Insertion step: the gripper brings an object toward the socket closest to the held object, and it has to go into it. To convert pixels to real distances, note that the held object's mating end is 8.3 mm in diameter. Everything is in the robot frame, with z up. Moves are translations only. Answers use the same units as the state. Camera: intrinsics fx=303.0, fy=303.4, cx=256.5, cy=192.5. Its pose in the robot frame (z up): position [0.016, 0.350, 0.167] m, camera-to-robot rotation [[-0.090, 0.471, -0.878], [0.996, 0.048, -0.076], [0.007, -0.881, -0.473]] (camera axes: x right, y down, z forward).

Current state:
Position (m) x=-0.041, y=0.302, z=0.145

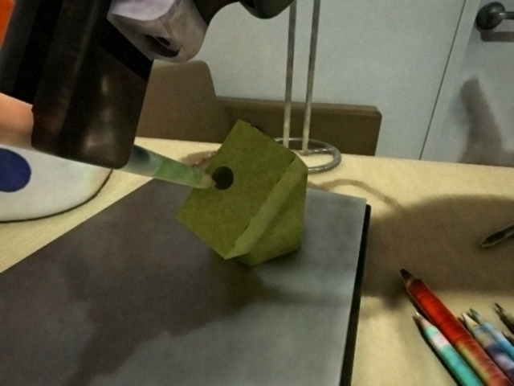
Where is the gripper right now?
x=-0.041, y=0.302, z=0.145
